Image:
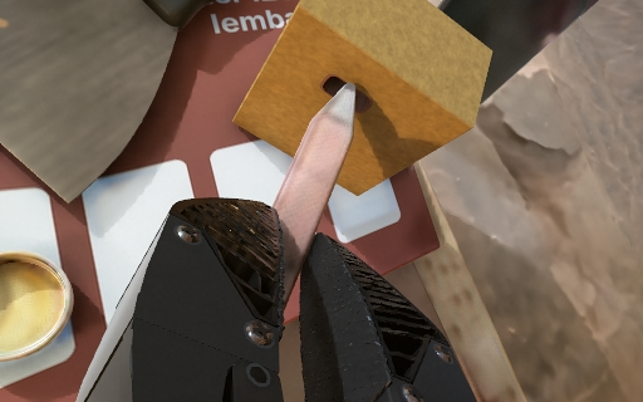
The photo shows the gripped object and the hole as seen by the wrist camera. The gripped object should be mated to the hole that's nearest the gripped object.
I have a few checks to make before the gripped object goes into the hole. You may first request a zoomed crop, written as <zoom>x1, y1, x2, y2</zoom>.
<zoom>240, 0, 490, 250</zoom>
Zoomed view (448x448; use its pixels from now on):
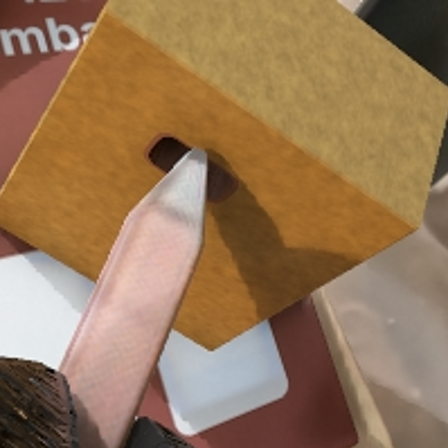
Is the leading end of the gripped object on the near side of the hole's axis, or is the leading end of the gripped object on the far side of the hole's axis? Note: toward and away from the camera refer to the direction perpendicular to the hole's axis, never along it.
near side
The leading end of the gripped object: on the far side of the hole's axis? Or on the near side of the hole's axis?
near side
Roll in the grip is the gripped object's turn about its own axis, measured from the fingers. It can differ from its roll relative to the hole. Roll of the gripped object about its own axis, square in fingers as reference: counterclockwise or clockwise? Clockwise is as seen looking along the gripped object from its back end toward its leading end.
counterclockwise
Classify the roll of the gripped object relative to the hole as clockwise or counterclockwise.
counterclockwise
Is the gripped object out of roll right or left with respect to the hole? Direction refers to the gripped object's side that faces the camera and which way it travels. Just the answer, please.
left
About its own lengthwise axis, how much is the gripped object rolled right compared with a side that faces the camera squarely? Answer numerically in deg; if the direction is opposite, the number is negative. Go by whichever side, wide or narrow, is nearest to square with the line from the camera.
+5.8
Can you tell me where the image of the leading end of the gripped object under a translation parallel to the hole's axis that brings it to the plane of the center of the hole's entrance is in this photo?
(205, 139)
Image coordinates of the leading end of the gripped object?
(200, 150)
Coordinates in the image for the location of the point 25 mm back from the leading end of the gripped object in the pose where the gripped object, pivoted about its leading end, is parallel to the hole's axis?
(161, 240)
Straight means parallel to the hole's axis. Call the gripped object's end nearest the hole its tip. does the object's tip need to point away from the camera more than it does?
yes
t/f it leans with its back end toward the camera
false
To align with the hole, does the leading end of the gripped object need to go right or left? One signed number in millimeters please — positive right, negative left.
-0.3
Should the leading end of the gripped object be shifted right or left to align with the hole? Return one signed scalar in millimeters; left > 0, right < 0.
+0.3
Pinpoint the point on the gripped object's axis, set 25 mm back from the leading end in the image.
(158, 247)
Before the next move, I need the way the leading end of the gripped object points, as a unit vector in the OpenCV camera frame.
[0.36, -0.87, 0.35]
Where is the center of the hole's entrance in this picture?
(190, 169)
